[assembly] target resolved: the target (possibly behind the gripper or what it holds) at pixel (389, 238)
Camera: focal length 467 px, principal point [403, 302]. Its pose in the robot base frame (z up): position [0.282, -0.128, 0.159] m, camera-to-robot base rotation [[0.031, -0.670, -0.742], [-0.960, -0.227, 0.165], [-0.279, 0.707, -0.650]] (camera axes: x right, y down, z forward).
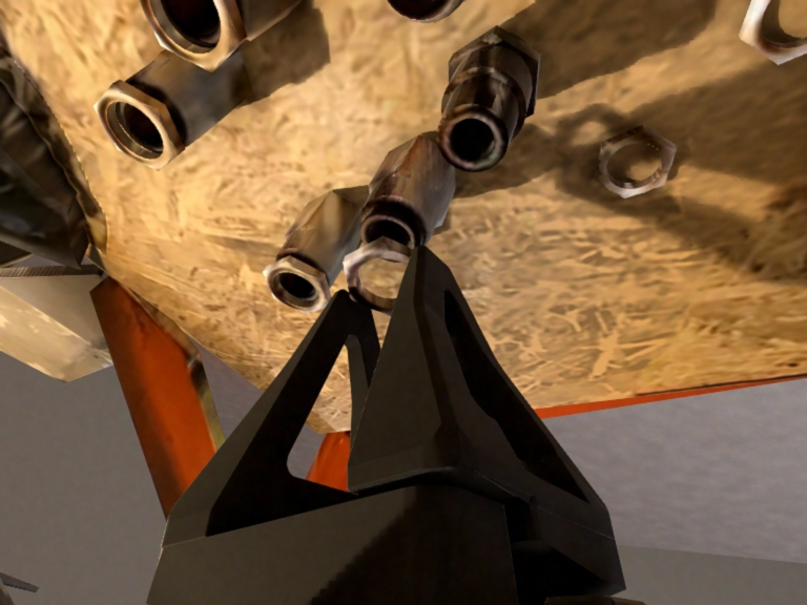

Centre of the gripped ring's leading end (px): [388, 275]
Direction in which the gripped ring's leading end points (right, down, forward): [0.11, -0.67, 0.74]
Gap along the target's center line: 17 mm
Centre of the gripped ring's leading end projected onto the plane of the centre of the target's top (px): [403, 242]

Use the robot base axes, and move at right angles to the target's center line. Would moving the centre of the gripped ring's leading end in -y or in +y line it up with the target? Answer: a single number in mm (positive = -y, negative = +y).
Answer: -5

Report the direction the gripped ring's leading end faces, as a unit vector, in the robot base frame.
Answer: [-0.10, 0.17, -0.98]

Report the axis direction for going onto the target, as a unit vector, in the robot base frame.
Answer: [0.00, 0.00, -1.00]

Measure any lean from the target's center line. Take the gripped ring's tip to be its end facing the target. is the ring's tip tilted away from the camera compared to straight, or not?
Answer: yes

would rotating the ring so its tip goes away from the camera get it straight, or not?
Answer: no

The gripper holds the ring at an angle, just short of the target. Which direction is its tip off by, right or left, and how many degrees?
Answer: Left, 7 degrees

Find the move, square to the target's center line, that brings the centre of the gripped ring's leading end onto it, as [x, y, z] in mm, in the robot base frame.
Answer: [0.4, 4.7, 0.0]
